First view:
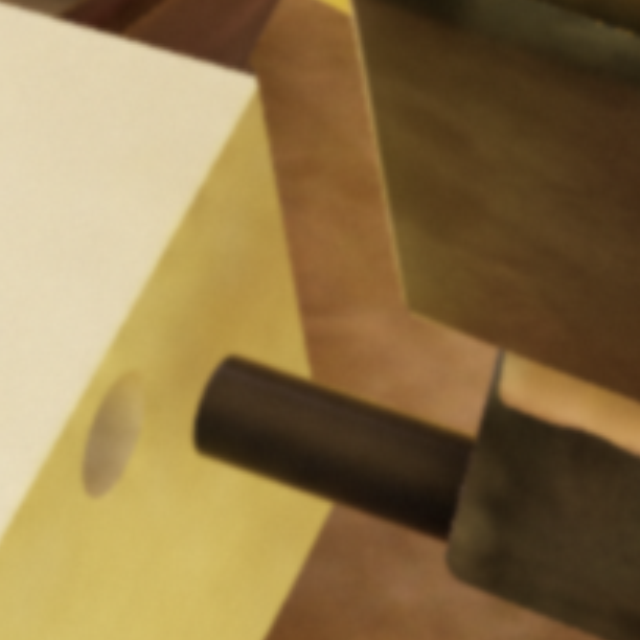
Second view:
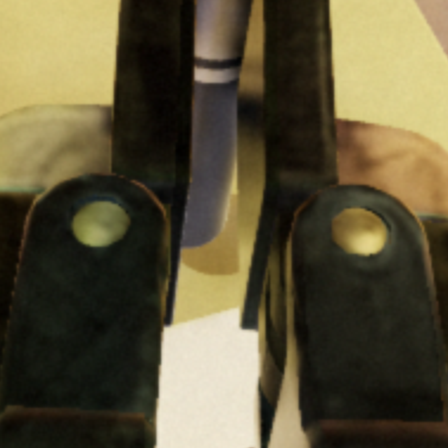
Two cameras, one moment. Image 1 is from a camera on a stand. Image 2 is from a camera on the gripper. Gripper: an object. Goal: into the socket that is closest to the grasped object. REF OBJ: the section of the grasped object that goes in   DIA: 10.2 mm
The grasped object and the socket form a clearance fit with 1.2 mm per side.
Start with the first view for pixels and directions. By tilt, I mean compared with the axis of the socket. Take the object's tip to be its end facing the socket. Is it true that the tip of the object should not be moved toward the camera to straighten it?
Yes
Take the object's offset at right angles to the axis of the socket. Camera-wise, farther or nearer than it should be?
Farther
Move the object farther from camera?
No
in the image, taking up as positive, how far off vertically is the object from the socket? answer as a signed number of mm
+6 mm
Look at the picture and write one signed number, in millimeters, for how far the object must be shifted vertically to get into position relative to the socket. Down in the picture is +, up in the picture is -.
+6 mm
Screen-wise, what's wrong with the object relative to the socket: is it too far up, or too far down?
It's too far up on the screen.
